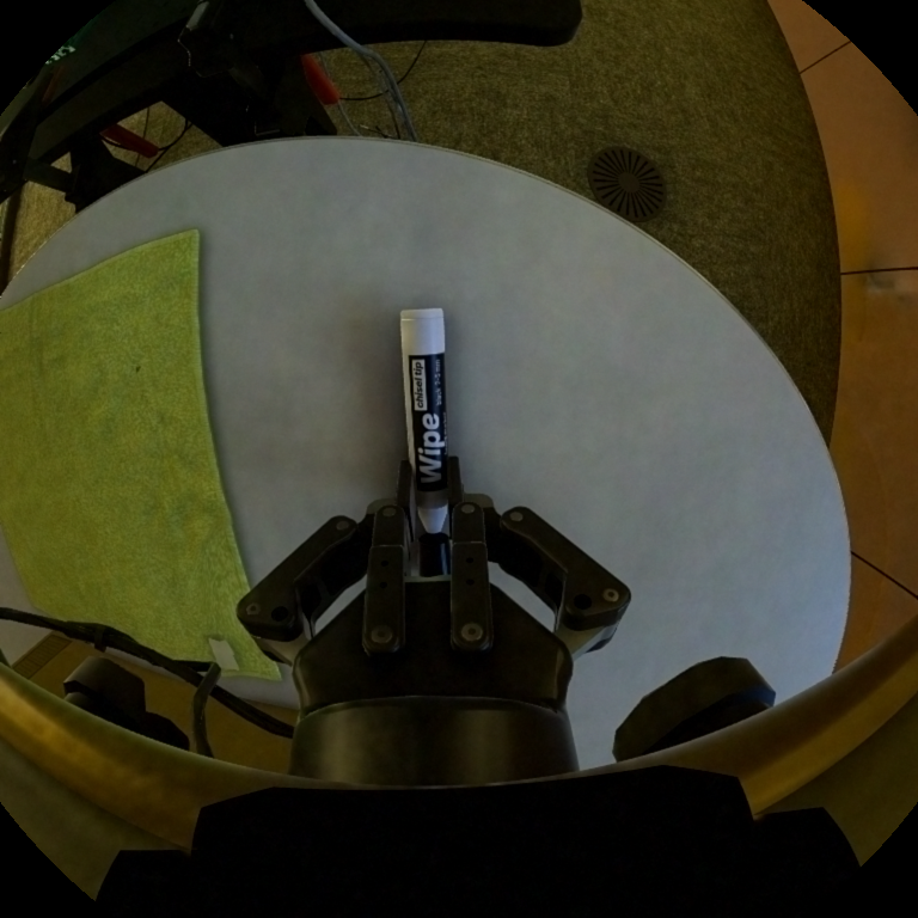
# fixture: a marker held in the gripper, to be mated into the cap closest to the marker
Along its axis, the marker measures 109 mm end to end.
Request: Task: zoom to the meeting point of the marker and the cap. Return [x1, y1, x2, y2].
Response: [370, 440, 520, 590]
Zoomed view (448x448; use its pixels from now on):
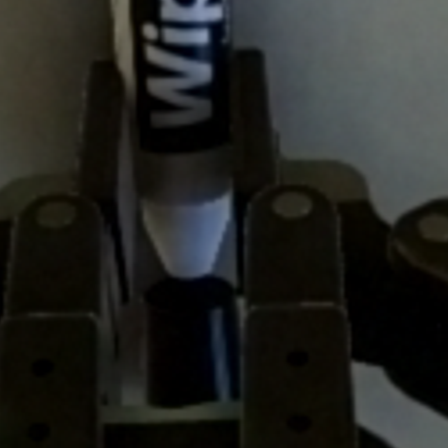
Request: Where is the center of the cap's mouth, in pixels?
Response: (189, 293)
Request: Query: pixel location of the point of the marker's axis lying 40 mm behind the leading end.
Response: (175, 52)
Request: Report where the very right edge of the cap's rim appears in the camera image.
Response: (232, 289)
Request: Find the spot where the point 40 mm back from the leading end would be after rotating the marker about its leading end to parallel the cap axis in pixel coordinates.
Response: (173, 43)
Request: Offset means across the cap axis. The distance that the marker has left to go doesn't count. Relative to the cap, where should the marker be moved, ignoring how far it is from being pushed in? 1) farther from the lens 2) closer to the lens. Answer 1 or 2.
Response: 2
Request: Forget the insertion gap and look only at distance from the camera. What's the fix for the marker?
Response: Move it toward the camera.
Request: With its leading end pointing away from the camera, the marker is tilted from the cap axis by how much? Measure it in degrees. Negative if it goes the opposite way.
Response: 7
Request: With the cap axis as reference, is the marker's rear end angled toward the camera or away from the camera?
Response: toward
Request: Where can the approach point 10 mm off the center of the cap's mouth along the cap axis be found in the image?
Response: (185, 240)
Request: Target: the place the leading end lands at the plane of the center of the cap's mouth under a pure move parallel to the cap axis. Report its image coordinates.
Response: (191, 285)
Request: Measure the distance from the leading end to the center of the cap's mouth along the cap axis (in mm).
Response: 3.7 mm
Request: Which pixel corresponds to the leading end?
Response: (189, 265)
